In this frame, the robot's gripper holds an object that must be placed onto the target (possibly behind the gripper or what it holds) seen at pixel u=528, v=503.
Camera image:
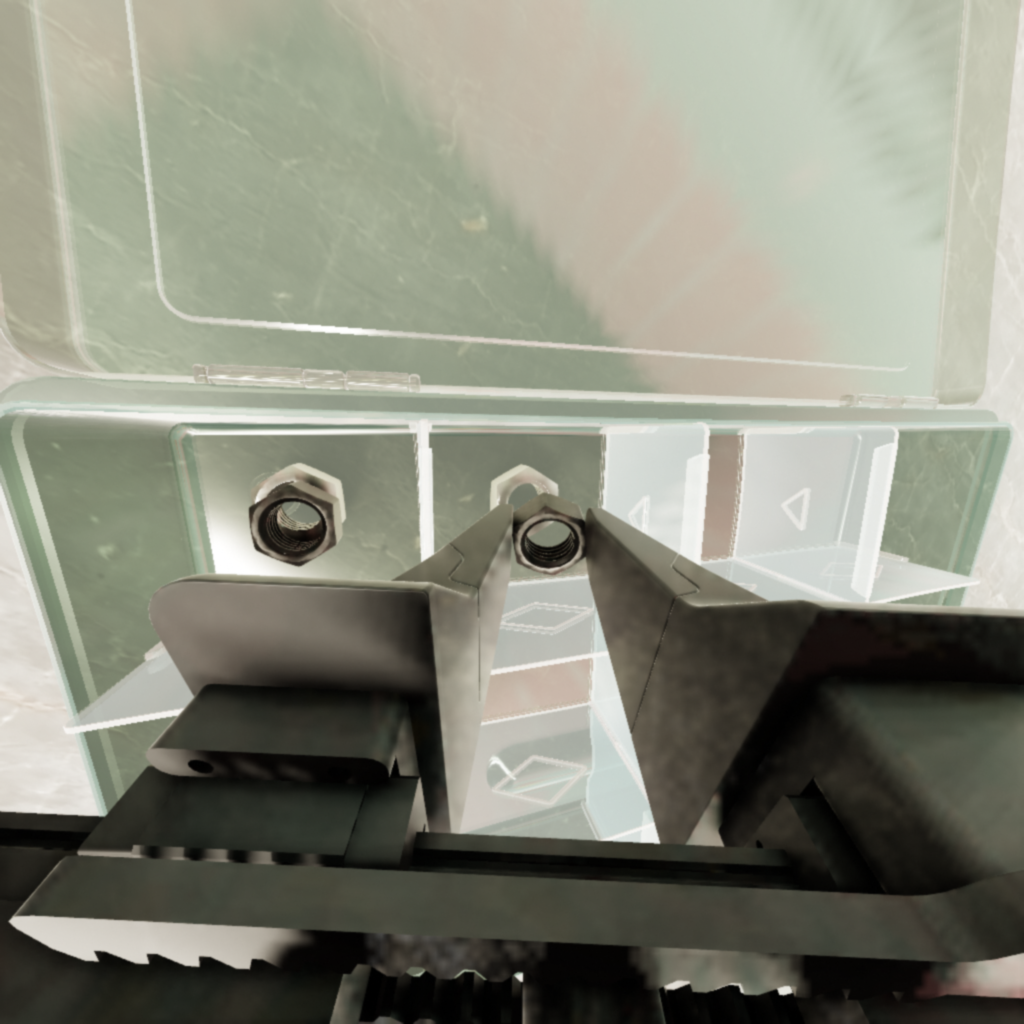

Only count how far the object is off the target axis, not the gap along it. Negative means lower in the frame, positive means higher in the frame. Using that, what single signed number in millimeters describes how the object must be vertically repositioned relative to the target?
+3.5 mm
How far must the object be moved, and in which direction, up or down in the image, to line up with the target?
3.5 mm up
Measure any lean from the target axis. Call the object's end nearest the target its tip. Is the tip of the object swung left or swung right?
It's swung right.
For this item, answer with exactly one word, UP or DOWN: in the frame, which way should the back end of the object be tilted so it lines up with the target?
UP
